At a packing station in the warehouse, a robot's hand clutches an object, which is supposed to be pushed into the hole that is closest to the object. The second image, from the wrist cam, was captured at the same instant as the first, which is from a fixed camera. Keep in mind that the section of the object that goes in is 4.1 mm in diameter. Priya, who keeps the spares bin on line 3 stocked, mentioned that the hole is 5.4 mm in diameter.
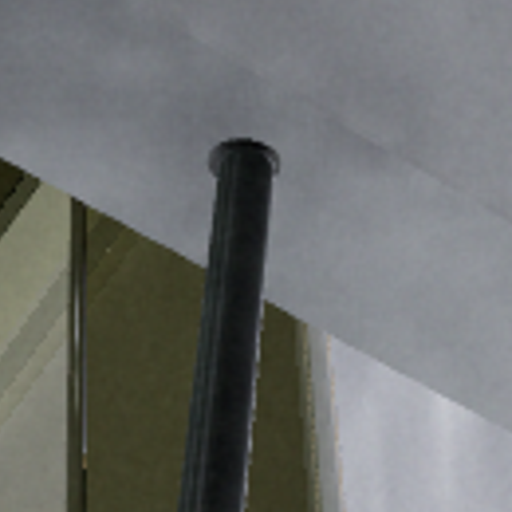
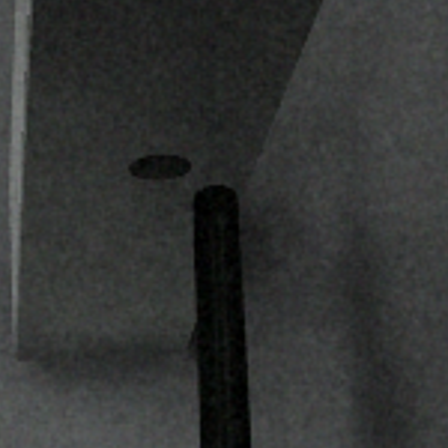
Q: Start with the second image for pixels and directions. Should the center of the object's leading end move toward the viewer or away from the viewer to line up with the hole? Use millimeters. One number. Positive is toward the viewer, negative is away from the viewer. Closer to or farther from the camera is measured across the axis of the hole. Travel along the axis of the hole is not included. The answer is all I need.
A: -2.2

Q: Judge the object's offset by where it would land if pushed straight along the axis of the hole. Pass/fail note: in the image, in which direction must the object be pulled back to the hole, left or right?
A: Left

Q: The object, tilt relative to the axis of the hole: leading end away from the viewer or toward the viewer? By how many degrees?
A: Away, 1°

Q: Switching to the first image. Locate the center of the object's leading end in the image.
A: [247, 156]

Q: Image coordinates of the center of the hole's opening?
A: [244, 162]

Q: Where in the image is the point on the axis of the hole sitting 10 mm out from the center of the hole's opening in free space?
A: [234, 273]

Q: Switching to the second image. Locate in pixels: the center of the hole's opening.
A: [160, 167]

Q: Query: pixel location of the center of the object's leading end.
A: [215, 189]

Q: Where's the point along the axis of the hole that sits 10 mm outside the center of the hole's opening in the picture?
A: [164, 264]

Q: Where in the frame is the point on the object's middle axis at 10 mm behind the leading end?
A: [219, 288]

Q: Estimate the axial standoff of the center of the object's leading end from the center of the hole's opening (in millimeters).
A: 3.6 mm

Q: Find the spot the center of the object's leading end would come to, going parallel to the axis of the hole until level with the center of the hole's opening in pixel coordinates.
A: [213, 154]

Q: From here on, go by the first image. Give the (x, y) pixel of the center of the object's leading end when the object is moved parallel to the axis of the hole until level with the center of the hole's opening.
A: [251, 117]
